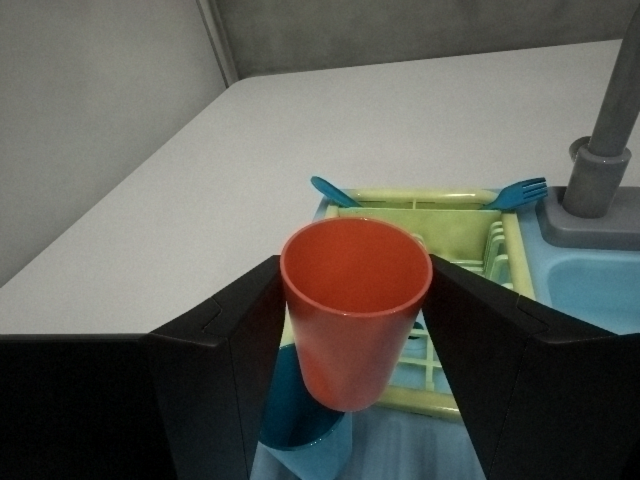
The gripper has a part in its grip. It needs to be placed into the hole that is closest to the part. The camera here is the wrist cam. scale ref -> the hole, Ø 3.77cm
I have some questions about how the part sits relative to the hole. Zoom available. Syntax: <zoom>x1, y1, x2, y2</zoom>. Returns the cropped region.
<zoom>210, 170, 520, 480</zoom>
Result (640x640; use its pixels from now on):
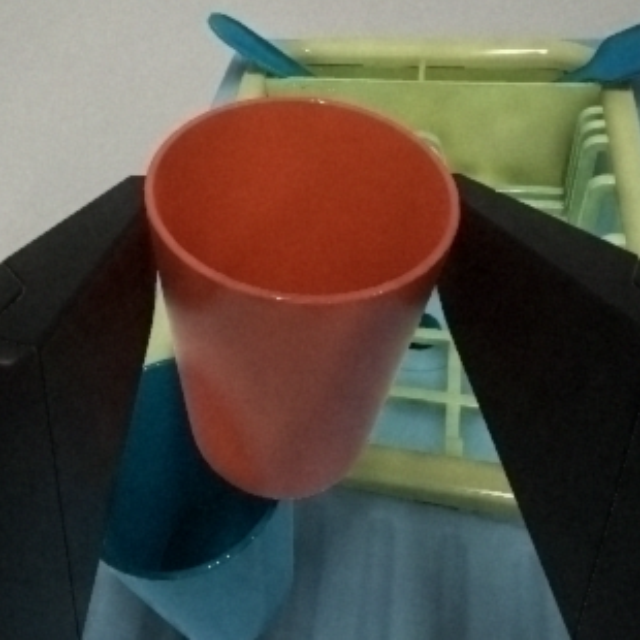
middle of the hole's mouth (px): [175, 454]
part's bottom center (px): [278, 414]
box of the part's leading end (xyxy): [189, 341, 367, 502]
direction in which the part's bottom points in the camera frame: [-0.01, 0.79, 0.61]
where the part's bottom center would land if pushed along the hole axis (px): [282, 430]
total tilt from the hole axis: 11°
